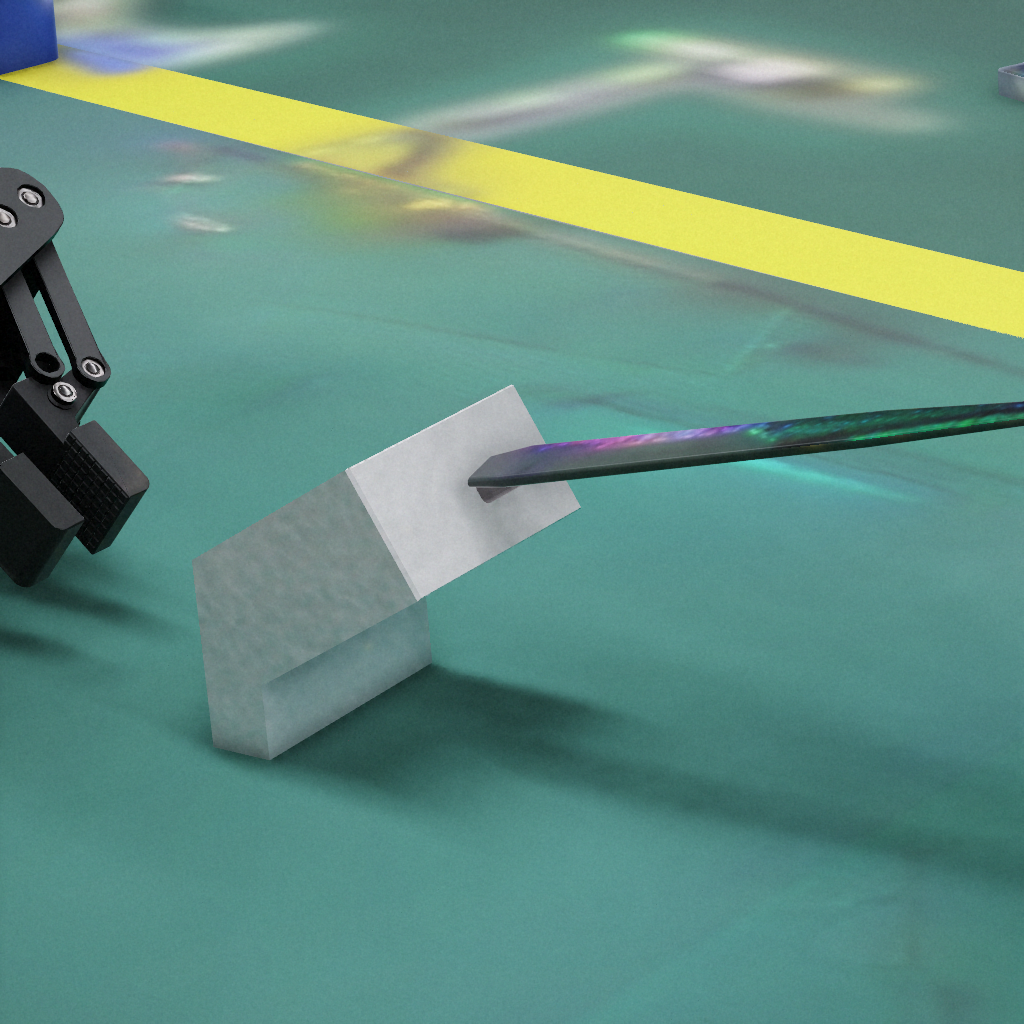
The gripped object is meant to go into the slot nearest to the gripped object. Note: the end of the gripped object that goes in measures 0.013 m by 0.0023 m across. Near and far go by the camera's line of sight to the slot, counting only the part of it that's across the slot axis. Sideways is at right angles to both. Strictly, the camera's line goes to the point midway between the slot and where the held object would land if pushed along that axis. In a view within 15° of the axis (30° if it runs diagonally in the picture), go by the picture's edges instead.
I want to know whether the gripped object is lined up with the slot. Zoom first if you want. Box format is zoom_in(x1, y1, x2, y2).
zoom_in(290, 130, 740, 580)
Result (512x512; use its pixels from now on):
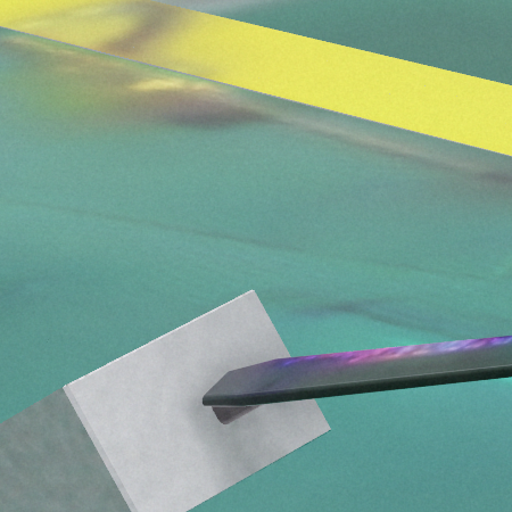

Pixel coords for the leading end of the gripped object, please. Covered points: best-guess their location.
[217, 388]

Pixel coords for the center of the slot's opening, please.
[243, 398]

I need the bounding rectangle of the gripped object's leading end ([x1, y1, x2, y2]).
[200, 369, 234, 407]

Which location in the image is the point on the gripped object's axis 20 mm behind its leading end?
[327, 376]

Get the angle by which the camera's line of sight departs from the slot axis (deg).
49

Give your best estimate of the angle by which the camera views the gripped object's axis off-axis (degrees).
56

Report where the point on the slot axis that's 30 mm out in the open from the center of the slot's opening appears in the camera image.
[374, 325]

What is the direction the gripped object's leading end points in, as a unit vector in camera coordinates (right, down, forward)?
[-0.82, 0.08, 0.56]

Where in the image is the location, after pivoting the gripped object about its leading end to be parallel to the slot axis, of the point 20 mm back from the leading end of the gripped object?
[304, 338]

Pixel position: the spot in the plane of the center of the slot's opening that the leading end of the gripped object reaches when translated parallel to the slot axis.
[196, 400]

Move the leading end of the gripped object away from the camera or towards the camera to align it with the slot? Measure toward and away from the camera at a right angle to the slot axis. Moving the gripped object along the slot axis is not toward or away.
Away

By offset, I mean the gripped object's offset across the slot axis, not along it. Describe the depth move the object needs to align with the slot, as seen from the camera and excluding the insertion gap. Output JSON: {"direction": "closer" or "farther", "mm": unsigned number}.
{"direction": "farther", "mm": 9.8}

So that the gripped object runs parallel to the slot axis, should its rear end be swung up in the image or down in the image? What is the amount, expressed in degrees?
19° up

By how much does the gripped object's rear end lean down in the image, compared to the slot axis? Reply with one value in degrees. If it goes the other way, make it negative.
19

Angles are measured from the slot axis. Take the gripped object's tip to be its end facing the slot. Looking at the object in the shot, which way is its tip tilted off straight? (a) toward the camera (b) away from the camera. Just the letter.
a

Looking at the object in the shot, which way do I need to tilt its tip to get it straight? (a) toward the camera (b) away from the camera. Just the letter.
b

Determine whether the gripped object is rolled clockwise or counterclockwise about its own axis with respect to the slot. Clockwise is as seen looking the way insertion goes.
Counterclockwise

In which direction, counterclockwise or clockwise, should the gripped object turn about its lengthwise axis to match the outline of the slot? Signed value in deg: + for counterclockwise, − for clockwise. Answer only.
-10
